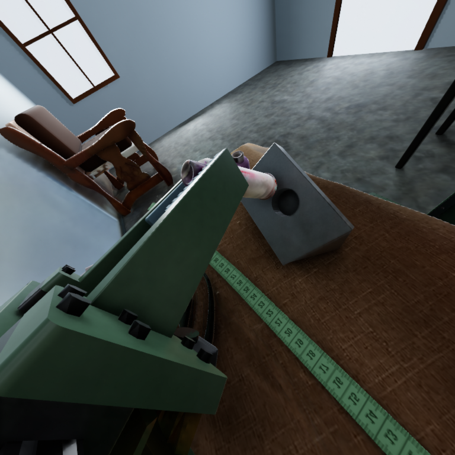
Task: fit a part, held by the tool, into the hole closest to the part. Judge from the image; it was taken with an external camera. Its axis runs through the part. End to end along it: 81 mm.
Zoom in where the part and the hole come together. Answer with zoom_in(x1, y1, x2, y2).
zoom_in(220, 140, 320, 240)
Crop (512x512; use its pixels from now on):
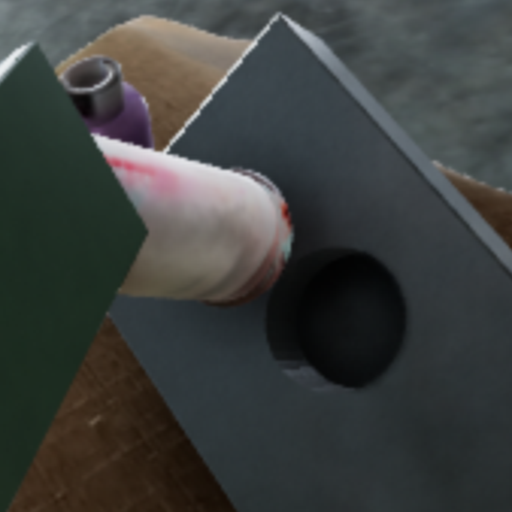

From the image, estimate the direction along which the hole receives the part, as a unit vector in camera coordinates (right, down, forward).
[0.68, -0.11, 0.72]

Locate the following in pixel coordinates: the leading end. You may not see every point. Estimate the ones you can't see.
[231, 240]

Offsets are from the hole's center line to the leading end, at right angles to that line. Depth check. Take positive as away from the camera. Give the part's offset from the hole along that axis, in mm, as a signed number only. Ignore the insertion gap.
+16.0

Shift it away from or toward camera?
Toward

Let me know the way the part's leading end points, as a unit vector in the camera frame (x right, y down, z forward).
[0.68, -0.09, 0.73]

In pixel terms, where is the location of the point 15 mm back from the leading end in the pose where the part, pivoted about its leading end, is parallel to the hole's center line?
[185, 232]

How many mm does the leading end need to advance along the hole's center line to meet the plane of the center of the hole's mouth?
11.0 mm

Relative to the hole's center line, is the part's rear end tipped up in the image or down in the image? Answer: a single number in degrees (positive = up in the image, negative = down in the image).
1.1

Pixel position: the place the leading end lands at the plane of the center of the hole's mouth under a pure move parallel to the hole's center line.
[260, 245]

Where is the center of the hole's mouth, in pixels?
[331, 321]
